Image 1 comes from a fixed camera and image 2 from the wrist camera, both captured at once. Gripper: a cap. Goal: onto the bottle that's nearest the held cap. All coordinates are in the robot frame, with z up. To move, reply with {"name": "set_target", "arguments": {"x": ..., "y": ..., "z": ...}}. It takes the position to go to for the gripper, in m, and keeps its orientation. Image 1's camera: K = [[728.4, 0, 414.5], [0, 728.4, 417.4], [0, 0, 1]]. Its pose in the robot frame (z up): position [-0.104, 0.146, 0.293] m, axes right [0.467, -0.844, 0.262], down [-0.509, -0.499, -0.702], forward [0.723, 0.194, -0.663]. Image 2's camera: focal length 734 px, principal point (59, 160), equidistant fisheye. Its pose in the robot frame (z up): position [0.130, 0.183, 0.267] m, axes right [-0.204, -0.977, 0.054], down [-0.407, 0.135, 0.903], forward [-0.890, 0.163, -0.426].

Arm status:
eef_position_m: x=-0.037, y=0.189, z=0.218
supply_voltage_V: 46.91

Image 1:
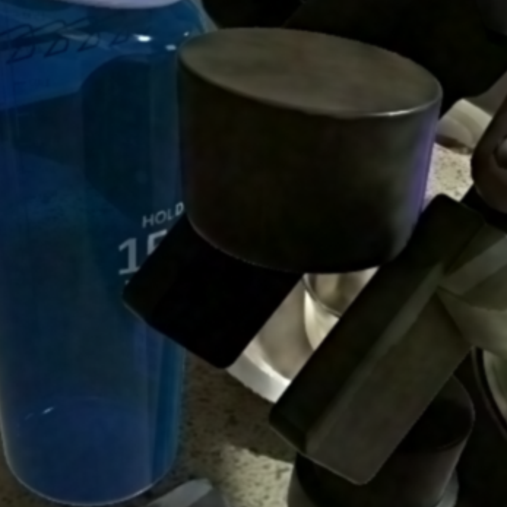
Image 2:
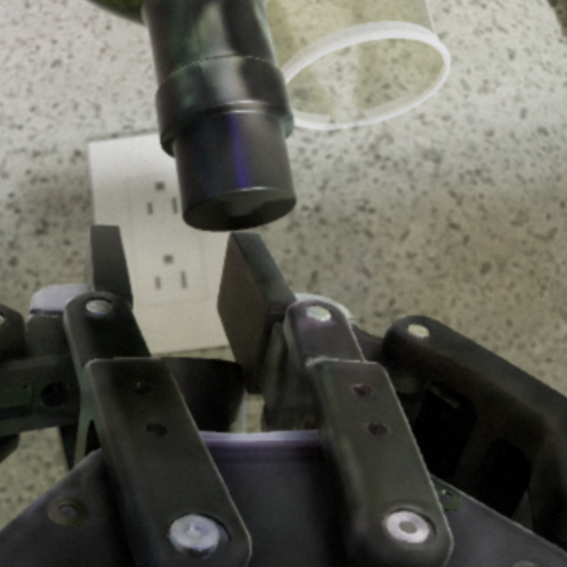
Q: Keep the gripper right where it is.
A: {"name": "set_target", "arguments": {"x": -0.037, "y": 0.189, "z": 0.218}}
